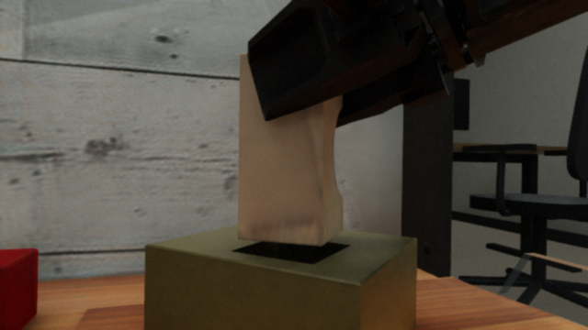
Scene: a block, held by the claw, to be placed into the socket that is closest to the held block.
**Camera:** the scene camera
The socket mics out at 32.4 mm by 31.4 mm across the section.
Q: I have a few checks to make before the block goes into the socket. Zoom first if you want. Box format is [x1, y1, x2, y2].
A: [210, 100, 440, 330]
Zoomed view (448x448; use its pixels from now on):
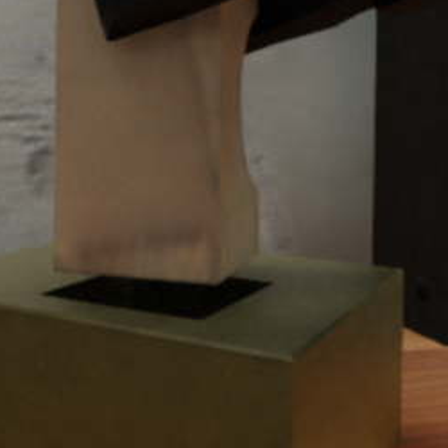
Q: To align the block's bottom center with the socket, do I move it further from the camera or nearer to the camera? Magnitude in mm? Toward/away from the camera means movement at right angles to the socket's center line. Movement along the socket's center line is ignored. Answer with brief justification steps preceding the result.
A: Bottom at (163, 263), socket at (161, 288)
Gap along the axis ≈ 4.6 mm
Pushed straight in, it lands at (162, 288)
Its miss has a component of 0.2 px further from the camera
Scale that way ≈ 1.24 px/mm
Offset = 0.2 / 1.24 = 0.2 mm
=> 0.2 mm nearer
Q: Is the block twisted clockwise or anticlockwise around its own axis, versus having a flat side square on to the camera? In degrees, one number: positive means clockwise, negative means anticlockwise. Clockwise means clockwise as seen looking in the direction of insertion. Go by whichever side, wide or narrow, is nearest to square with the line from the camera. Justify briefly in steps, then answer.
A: Across its bottom, its midline runs from (91, 257) to (240, 269)
Square to the camera, that would run from (83, 262) to (242, 263)
So it's rolled about 20° clockwise
=> 20
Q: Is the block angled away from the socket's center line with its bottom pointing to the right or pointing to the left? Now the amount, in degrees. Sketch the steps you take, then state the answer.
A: Bottom at (163, 263)
30 mm back along its center line: (164, 100)
If it were straight, that would be at (165, 100)
The difference has a component of 1.2 px to the left
At about 5.44 px/mm, that's 1.2 / 5.44 = 0.2 mm
Its rear end leans asin(0.2 / 30) = 0° that way
=> 0 degrees
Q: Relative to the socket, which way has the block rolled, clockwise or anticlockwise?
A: anticlockwise
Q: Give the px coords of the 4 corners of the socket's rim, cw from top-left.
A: (38, 294), (135, 264), (274, 282), (198, 321)
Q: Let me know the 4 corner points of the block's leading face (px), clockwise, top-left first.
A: (52, 272), (123, 244), (260, 255), (216, 287)
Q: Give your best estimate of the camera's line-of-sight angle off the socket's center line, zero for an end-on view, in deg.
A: 77
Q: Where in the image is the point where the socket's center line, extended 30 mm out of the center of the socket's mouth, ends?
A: (164, 125)
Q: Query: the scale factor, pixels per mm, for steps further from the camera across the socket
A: 1.2
